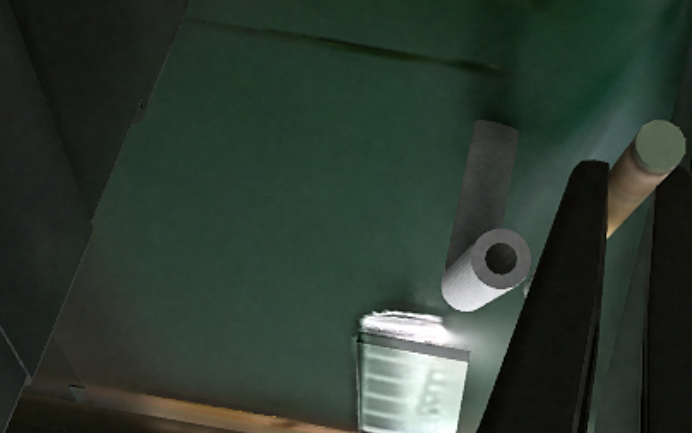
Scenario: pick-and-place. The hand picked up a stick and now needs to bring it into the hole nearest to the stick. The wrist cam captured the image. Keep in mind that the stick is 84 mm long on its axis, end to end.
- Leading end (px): [537, 290]
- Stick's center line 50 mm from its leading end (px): [593, 224]
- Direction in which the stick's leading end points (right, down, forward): [-0.12, 0.25, 0.96]
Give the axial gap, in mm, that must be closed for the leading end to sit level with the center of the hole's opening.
Hard to tell from nearly end-on: probably 6 to 27 mm. A side view would settle it.
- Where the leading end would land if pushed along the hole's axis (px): [524, 296]
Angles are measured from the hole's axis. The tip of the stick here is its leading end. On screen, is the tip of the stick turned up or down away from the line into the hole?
down
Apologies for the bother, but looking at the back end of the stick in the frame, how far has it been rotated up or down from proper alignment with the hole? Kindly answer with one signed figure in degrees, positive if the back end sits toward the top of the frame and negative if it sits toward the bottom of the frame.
+4°
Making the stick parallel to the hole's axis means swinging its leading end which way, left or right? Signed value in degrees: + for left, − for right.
3
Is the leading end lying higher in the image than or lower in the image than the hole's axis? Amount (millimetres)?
Lower, 7 mm
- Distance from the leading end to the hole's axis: 8 mm
